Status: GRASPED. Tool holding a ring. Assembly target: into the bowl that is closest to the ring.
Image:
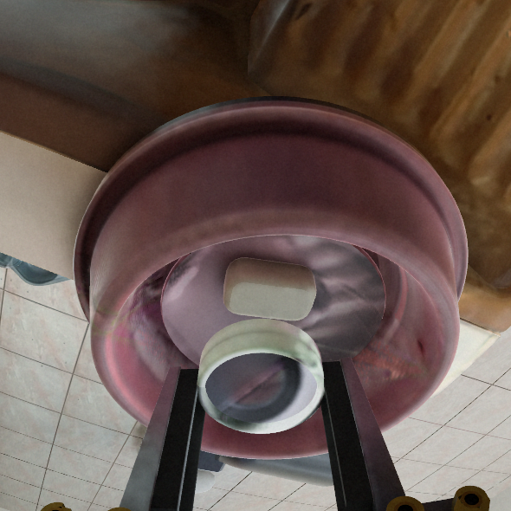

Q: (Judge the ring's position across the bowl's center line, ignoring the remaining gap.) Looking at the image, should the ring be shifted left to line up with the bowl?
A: No
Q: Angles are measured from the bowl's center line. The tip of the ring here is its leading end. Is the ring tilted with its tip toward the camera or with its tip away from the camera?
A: It's tilted 7° with its tip away from the camera.
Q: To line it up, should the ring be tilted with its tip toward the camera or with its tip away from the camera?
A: Tilt it 7° with its tip toward the camera.
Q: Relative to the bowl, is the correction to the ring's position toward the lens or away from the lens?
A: Away from the lens
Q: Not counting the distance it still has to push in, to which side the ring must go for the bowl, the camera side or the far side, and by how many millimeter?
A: To the far side, 19 mm.
